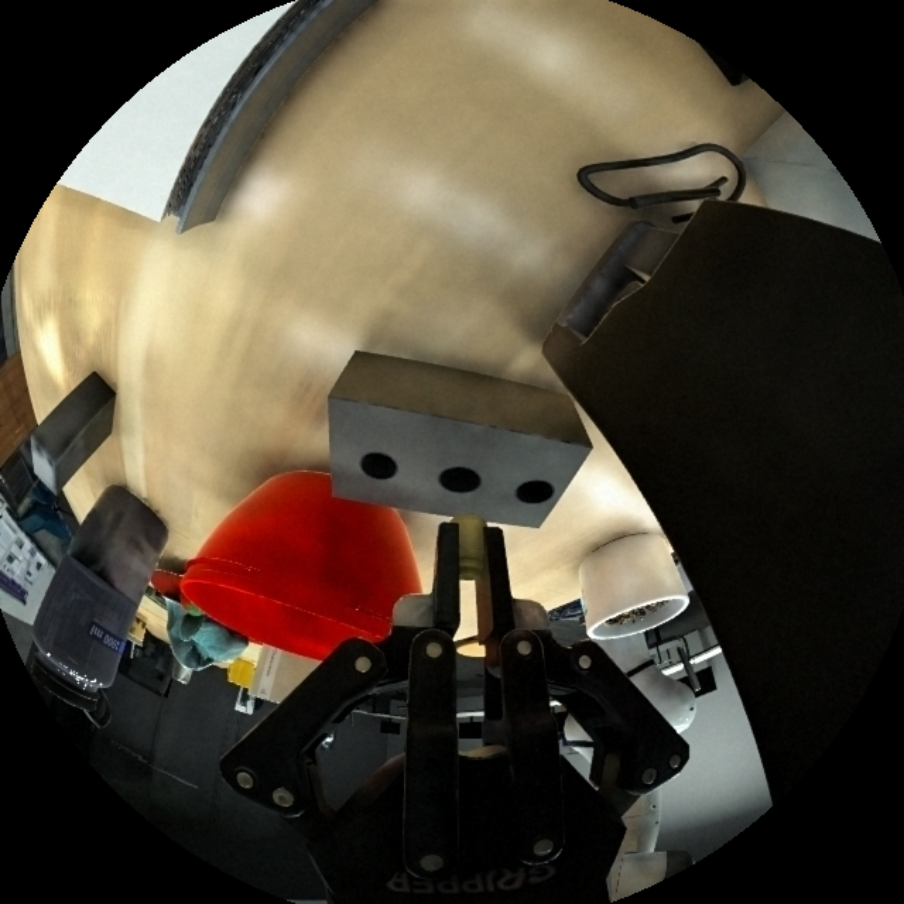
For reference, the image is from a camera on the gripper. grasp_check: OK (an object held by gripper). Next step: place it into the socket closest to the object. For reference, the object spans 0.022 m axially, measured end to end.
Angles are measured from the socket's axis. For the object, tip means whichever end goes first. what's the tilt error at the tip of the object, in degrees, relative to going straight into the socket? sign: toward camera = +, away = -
+8°
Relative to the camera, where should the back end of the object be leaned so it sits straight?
Toward the camera
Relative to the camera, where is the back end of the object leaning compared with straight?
Away from the camera
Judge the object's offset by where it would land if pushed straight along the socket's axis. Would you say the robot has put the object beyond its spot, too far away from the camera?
Yes
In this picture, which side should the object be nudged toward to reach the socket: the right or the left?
It should be nudged toward the left.
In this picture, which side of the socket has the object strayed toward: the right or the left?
It has strayed toward the right.
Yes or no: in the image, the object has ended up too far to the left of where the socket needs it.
No
